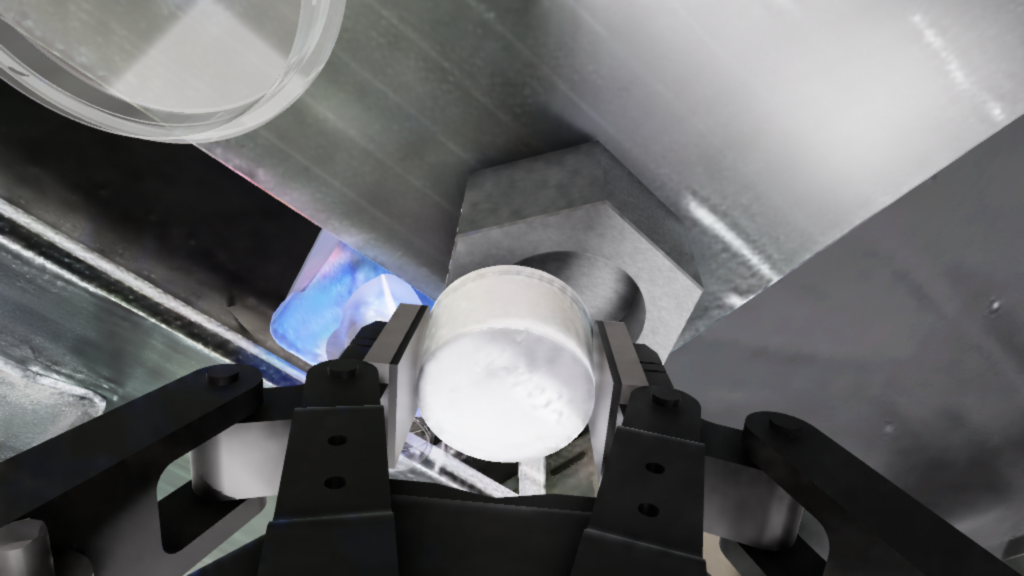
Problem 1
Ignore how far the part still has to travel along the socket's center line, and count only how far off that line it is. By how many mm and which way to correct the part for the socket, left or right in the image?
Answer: 13.1 mm right
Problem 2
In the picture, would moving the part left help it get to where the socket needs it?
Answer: No
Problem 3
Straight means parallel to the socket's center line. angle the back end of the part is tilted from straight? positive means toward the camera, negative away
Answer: +6°
